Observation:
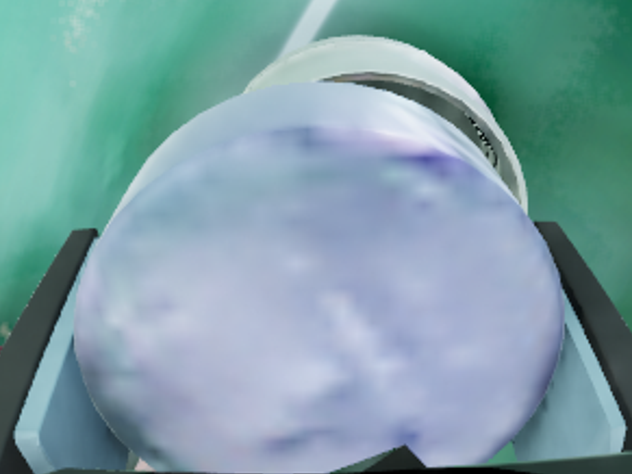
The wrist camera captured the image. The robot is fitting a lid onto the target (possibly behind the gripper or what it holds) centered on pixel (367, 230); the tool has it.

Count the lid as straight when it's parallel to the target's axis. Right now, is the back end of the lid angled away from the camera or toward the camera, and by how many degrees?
Away from the camera, 4 degrees
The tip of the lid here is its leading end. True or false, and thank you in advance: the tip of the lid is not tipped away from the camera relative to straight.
True
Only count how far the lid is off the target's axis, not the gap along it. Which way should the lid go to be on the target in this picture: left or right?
right
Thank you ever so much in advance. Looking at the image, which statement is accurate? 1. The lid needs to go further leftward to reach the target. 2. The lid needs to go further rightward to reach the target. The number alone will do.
2
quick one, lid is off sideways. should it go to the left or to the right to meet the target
to the right
